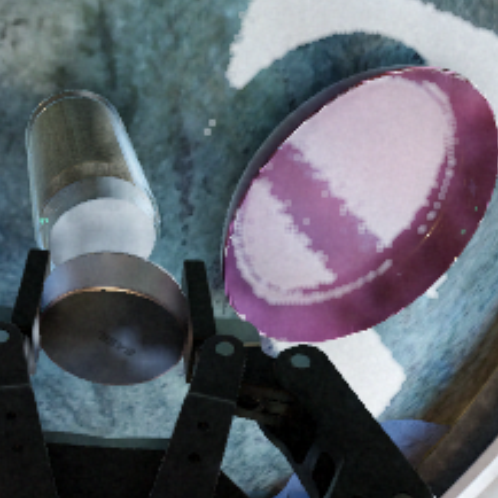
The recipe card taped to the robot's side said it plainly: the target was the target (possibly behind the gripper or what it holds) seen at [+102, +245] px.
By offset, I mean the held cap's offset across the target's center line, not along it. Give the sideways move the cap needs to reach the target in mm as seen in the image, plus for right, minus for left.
+2 mm
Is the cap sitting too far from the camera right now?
Yes
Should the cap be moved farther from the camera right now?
No
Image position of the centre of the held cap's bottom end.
(113, 305)
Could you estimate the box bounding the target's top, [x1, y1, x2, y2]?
[42, 196, 161, 288]
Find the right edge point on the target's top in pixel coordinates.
(160, 229)
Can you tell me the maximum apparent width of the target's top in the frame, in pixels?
119
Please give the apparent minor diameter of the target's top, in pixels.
91
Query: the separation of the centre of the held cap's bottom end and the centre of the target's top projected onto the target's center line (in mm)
23
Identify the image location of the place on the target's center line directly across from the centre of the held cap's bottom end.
(115, 292)
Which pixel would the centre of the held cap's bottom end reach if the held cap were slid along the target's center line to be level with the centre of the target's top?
(100, 258)
